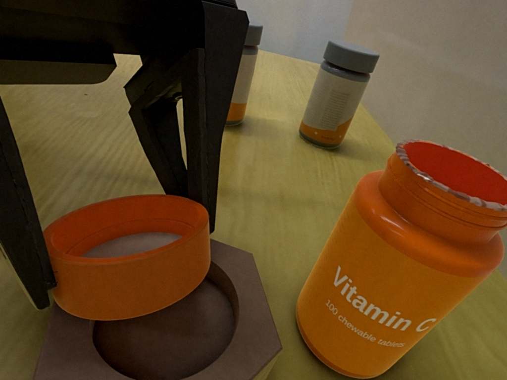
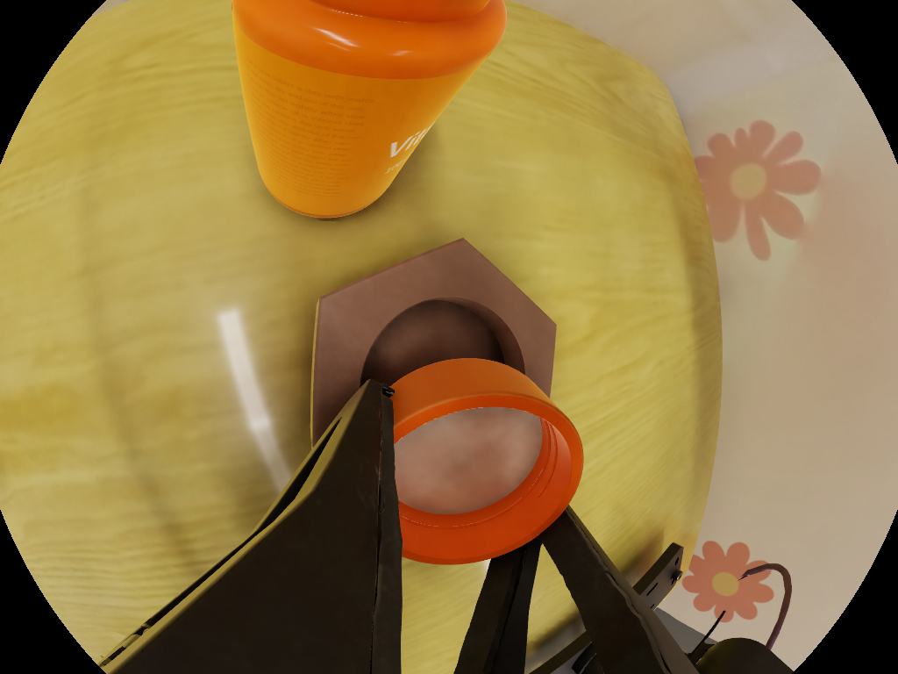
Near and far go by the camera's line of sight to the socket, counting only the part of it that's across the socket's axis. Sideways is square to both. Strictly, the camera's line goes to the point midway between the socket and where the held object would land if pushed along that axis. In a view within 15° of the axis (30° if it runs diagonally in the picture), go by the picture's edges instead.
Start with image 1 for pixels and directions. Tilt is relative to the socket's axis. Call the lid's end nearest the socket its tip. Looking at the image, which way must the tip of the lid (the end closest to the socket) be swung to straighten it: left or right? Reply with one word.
left

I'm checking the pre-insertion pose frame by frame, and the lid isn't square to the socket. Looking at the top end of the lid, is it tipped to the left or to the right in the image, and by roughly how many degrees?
To the left, about 8.0°

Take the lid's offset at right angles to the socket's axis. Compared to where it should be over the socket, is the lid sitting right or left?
left

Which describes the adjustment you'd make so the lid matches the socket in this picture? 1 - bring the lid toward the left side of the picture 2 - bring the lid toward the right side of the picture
2

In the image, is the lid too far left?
Yes

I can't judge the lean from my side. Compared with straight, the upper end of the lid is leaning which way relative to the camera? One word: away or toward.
away

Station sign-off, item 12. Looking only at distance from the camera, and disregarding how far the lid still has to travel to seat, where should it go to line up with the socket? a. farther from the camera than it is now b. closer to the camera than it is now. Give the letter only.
b

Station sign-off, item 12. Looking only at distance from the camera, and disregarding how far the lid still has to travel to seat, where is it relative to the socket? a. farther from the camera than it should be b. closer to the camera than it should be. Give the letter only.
a
